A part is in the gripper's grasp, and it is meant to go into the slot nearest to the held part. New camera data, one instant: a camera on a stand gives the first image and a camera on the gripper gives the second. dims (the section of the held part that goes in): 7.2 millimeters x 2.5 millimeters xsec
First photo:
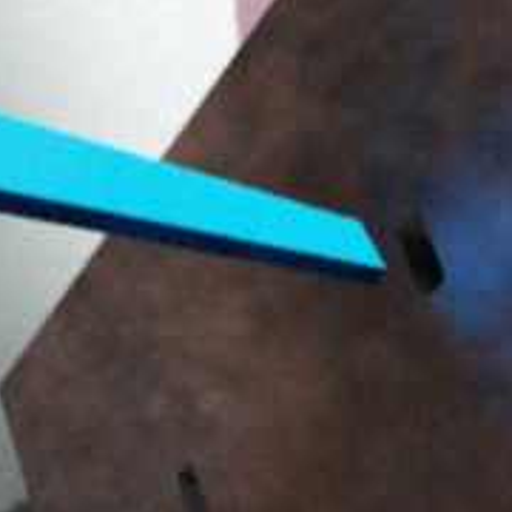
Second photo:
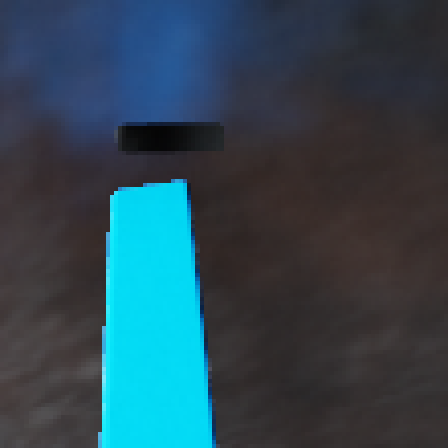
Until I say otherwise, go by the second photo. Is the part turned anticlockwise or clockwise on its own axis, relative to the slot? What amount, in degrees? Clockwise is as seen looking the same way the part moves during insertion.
1° anticlockwise

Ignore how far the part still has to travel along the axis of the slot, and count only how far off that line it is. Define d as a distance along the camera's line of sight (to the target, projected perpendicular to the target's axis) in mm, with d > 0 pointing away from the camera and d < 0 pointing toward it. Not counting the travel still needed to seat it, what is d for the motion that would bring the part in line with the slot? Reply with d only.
-2.9

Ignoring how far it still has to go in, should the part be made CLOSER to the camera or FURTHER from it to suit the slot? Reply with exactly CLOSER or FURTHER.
CLOSER

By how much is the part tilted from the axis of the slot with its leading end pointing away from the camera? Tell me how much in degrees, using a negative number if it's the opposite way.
+2

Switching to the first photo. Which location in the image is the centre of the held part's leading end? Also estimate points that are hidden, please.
(371, 255)

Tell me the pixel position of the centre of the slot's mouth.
(420, 255)

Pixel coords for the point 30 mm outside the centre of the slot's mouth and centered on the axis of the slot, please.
(144, 194)

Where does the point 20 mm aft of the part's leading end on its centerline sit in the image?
(195, 211)

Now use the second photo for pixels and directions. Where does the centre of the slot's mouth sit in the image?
(170, 137)

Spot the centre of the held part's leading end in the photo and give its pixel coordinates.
(151, 190)

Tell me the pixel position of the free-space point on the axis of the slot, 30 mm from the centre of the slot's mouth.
(182, 446)

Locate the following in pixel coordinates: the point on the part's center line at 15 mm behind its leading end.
(155, 330)

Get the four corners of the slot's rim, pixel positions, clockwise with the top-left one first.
(115, 124), (226, 123), (224, 152), (116, 153)

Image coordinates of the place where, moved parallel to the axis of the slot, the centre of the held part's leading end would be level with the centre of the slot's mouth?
(150, 160)

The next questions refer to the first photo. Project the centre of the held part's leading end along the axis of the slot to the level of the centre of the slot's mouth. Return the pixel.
(398, 260)

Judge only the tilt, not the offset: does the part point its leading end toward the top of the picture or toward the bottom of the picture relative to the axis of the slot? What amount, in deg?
1° down

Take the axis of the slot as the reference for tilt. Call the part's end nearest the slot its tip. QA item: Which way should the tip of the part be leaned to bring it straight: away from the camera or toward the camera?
The tip should be leaned 2° toward the camera.
